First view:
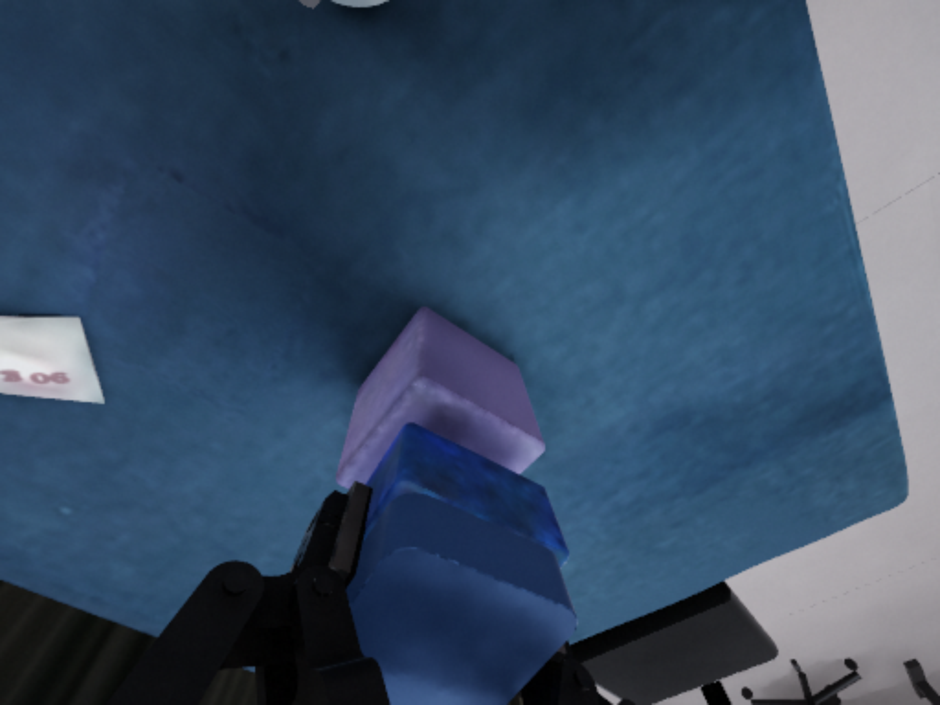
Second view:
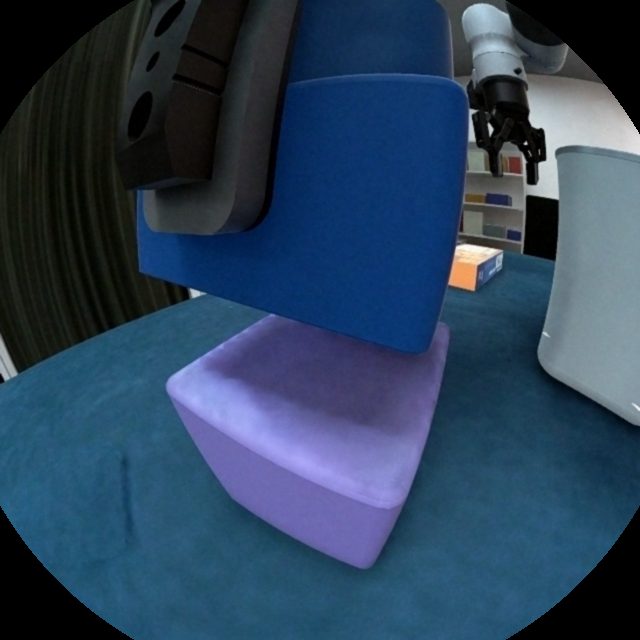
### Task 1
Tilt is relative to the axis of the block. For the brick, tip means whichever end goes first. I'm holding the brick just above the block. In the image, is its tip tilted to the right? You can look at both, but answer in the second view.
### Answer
No
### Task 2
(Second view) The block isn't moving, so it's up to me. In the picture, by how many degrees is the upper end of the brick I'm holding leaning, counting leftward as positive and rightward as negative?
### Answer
-10°
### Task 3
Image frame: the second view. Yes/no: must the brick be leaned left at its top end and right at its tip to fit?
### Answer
yes
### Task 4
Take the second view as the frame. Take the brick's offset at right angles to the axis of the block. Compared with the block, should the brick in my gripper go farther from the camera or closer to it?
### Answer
It should go closer to the camera.
